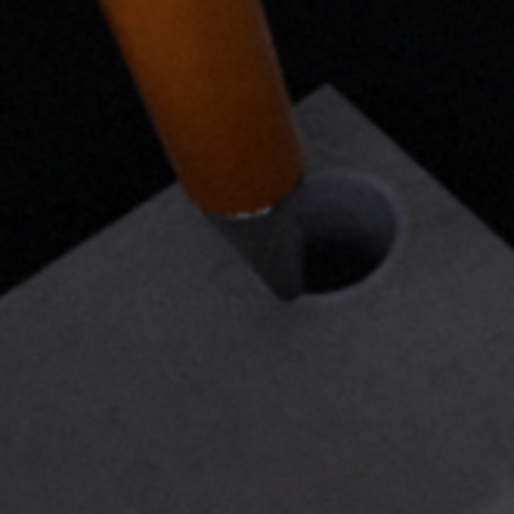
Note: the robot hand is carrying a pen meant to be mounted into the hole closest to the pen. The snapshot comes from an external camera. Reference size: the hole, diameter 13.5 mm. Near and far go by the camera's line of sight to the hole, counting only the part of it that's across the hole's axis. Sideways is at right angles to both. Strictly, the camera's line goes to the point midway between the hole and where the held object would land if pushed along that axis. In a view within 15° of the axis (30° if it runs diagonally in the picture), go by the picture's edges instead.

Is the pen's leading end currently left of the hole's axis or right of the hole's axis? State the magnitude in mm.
Left, 4.8 mm
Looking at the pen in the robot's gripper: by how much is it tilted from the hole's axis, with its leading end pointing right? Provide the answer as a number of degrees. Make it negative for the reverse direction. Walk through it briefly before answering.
Leading end at (289, 291)
30 mm back along its center line: (204, 60)
If it were straight, that would be at (195, 58)
The difference has a component of 7.9 px right
At about 14.42 px/mm, that's 7.9 / 14.42 = 0.5 mm
Its rear end leans asin(0.5 / 30) = 1° that way, so its leading end points left
=> -1
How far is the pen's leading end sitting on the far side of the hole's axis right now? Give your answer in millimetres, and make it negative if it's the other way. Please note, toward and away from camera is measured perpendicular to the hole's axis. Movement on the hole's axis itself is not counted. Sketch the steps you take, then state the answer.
Leading end at (289, 291), hole at (324, 233)
Gap along the axis ≈ 0.9 mm
Pushed straight in, it lands at (291, 297)
Its miss has a component of 48.5 px closer to the camera
Scale that way ≈ 8.71 px/mm
Offset = 48.5 / 8.71 = 5.6 mm
=> -5.6
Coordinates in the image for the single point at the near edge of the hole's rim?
(346, 288)
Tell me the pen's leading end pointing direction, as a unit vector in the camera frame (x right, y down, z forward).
[0.08, 0.60, 0.79]
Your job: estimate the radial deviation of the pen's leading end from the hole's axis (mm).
7.4 mm
